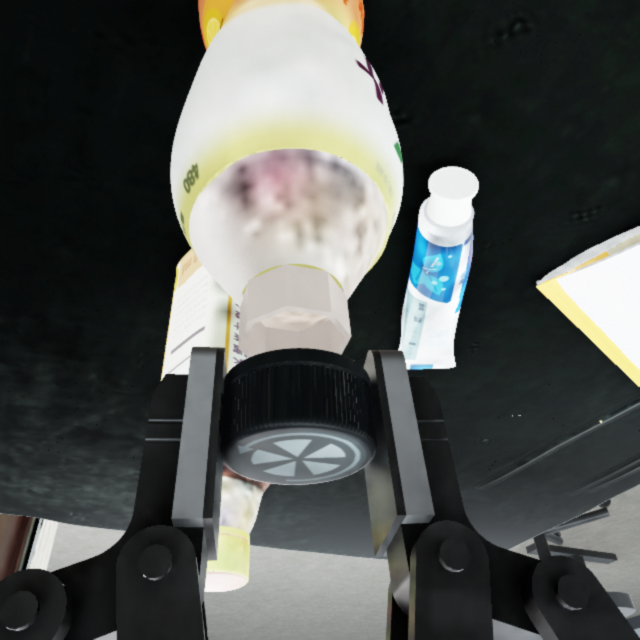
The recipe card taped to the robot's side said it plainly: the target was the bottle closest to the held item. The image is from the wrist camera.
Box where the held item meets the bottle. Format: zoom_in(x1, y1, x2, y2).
zoom_in(180, 230, 440, 490)
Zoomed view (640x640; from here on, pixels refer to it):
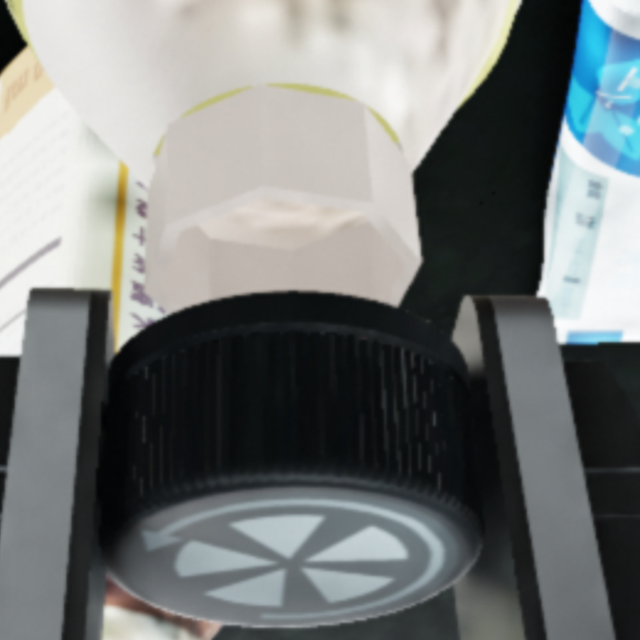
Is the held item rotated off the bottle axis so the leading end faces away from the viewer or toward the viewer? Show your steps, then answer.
If it were straight, the held item would be seen about 57° from end-on
It's seen about 61° from end-on
Its rear end leans 61 - 57 = 4° away from the viewer, so its leading end points toward the viewer
Final answer: toward
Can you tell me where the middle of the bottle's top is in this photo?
(283, 278)
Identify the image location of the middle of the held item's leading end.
(288, 388)
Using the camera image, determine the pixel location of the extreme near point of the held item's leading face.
(284, 289)
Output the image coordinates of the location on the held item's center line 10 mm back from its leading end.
(290, 493)
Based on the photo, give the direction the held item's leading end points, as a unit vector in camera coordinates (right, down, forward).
[-0.04, -0.81, 0.58]
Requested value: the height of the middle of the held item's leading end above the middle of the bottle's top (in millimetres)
12.2
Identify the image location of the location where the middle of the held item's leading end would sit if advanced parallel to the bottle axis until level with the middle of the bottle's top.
(284, 278)
